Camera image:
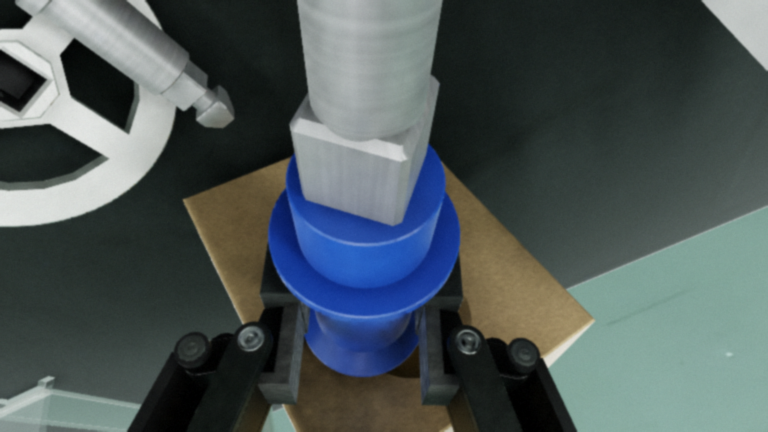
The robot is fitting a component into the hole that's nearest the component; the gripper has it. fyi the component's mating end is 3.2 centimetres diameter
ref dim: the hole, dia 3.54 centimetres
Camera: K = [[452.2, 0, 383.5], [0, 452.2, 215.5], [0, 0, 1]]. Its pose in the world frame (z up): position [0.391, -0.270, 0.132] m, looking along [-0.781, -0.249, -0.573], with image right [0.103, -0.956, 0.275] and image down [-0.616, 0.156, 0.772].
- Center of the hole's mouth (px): (408, 314)
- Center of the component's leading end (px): (363, 314)
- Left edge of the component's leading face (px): (303, 306)
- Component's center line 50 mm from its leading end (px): (365, 210)
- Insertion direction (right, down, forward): [-0.05, 0.61, 0.79]
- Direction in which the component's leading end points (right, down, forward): [-0.05, 0.53, 0.85]
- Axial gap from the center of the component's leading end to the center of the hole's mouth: 0.007 m
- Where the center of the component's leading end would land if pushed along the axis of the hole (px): (363, 325)
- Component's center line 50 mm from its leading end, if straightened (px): (366, 189)

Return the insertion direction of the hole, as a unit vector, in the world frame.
[-1.00, -0.06, 0.00]

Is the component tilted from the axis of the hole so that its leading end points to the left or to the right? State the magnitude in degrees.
0°

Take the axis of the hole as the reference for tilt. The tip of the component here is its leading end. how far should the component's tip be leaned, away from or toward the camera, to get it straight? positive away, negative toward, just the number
-5°

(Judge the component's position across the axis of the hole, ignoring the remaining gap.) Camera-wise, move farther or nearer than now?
Farther

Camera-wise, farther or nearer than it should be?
Nearer
